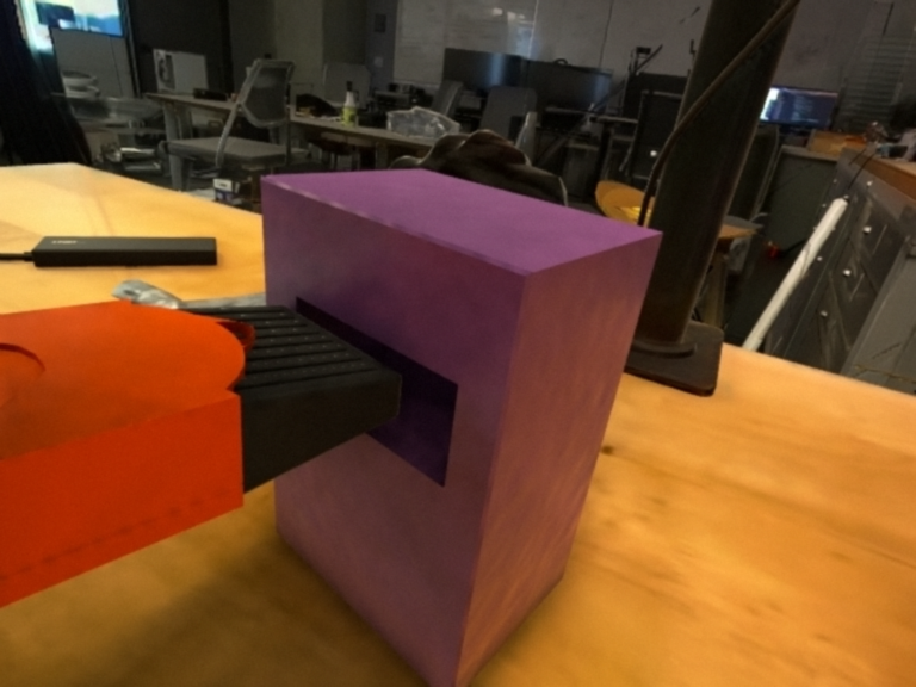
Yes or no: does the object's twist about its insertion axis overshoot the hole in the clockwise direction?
No

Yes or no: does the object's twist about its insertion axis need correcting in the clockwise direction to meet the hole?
Yes

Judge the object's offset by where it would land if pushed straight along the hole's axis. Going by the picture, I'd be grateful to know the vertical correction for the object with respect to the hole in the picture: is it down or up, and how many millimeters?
Down, 7.3 mm

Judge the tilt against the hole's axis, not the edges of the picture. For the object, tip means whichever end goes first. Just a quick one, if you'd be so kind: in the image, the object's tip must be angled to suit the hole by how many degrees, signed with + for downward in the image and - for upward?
-4.5°

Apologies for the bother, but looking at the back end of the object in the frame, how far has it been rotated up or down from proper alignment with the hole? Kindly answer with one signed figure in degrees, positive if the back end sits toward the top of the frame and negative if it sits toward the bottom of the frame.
+4.5°

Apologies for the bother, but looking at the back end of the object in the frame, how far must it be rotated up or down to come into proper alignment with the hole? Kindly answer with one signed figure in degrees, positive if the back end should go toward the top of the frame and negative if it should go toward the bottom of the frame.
-4.5°

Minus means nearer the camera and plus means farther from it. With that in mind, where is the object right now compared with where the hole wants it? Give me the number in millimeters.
+2.5 mm

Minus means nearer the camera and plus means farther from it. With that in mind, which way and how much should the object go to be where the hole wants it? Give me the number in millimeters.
-2.5 mm
